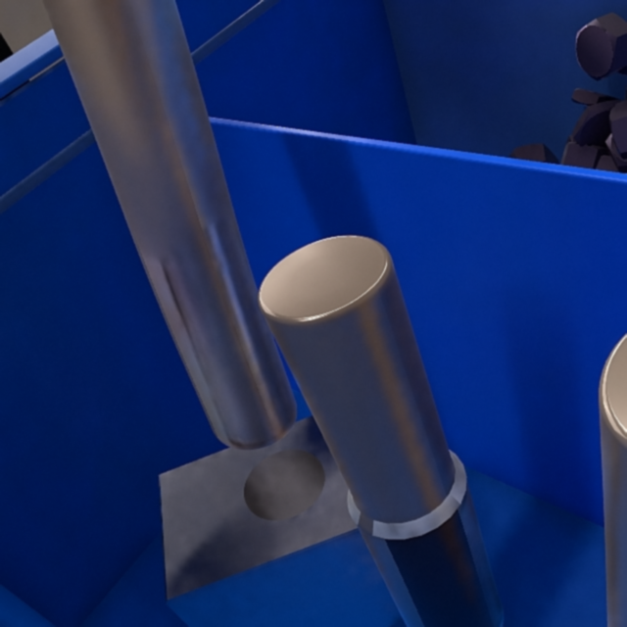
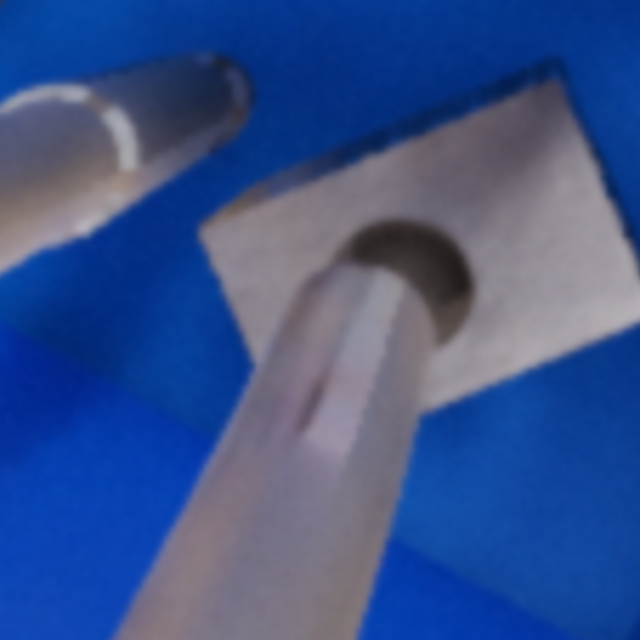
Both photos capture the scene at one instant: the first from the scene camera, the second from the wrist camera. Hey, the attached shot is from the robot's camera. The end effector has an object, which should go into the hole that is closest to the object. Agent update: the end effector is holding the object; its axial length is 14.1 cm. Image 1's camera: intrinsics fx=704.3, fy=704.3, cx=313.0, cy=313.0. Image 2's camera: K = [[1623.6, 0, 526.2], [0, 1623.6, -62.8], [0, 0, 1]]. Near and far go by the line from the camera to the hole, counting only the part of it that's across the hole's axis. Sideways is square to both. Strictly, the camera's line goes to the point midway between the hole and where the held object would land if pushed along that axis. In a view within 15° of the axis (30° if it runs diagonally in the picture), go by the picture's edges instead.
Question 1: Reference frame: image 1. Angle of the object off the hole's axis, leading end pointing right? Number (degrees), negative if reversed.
-9

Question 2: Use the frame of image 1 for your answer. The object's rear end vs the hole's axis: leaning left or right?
Right

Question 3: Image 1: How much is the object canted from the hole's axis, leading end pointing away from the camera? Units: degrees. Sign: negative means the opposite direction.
-7

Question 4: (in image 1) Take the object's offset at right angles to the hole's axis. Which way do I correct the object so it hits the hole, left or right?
left

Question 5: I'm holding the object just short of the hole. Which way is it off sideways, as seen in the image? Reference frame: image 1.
Right.

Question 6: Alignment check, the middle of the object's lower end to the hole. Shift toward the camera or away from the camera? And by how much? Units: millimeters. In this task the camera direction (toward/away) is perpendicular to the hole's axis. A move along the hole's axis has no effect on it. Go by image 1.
1.7 mm away

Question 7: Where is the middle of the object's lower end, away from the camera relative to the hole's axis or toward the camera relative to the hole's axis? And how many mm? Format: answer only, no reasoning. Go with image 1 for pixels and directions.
1.7 mm toward
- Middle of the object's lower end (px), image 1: x=257, y=424
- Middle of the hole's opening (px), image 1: x=283, y=483
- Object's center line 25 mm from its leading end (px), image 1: x=224, y=329
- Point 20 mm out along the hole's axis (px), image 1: x=254, y=434
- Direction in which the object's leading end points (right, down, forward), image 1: [0.22, 0.83, 0.52]
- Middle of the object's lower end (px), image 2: x=360, y=326
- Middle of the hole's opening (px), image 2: x=399, y=289
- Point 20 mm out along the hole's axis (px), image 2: x=383, y=322
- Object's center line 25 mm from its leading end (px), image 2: x=322, y=423
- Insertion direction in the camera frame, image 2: [0.02, 0.01, 1.00]
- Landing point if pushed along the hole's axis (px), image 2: x=381, y=286
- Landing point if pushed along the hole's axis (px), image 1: x=292, y=484
